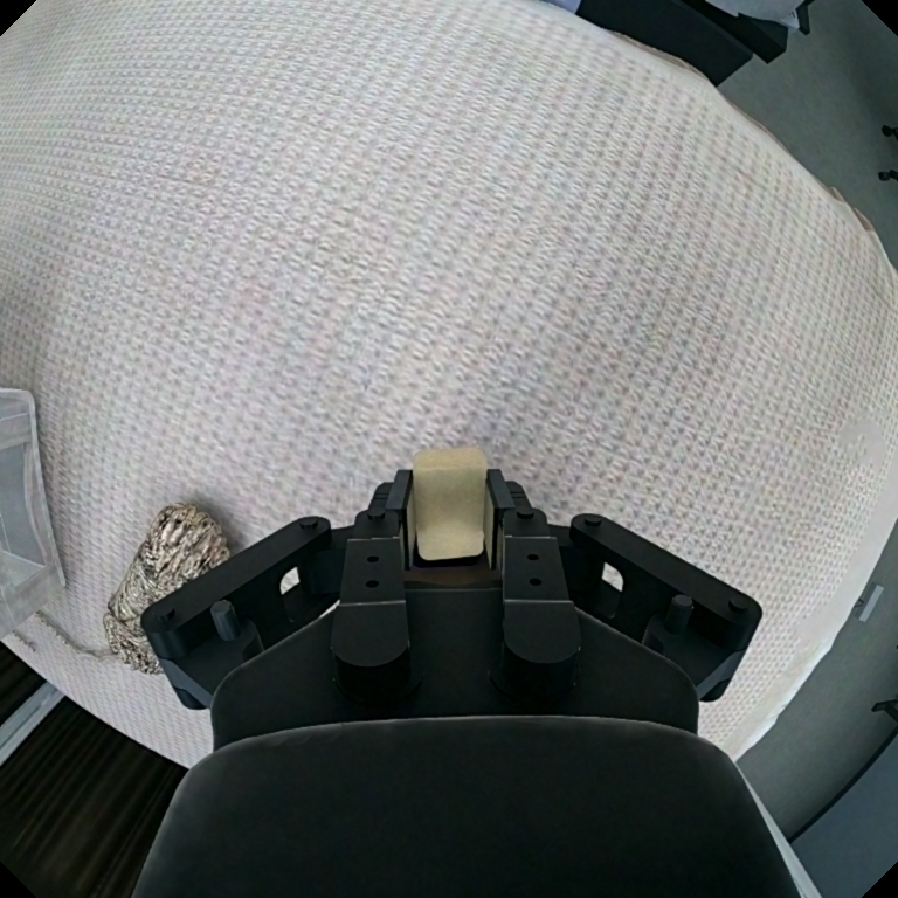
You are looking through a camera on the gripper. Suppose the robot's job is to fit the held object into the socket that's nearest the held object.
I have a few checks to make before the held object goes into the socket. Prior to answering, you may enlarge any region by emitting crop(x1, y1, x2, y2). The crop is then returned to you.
crop(390, 440, 560, 610)
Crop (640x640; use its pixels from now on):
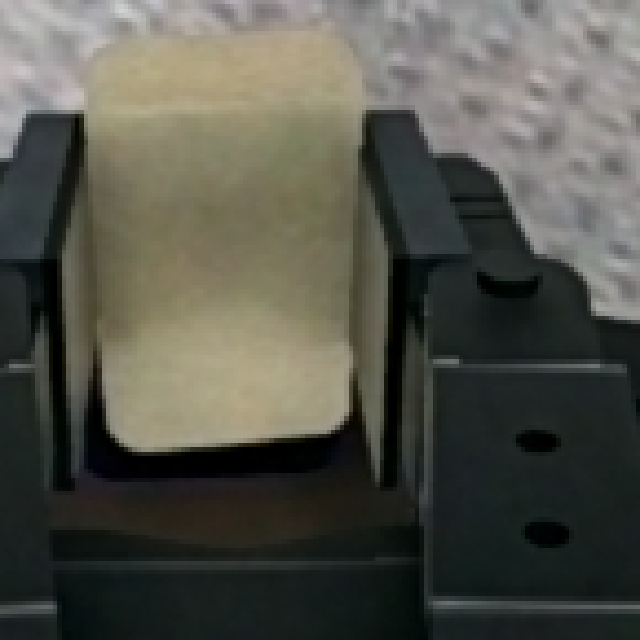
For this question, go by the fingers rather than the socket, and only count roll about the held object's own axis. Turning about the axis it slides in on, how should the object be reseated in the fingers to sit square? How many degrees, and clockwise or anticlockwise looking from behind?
6.7 degrees clockwise
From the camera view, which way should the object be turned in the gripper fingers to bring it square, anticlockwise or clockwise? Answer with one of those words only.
clockwise
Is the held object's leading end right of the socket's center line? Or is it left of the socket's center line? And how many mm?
1.7 mm right
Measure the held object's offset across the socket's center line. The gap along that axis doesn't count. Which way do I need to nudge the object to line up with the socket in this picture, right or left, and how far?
Left, 1.7 mm
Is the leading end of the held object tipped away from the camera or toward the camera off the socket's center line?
Toward
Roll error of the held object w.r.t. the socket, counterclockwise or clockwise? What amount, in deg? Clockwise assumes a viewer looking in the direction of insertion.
5.0 degrees counterclockwise
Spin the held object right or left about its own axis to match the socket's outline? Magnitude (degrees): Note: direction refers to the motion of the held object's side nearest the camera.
5.0 degrees left
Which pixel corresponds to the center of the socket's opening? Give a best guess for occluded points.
[208, 418]
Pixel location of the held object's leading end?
[224, 402]
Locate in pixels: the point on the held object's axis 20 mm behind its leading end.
[224, 254]
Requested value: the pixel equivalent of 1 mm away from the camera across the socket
6.5
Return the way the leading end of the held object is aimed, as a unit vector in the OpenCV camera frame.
[0.00, 0.87, 0.49]
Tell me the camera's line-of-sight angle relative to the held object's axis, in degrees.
47.6
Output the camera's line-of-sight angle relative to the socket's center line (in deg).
45.2
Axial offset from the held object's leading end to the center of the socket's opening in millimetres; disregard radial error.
2.4 mm
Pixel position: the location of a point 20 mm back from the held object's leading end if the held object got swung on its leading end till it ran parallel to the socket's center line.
[222, 258]
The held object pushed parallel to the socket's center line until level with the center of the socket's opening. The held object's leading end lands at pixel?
[224, 418]
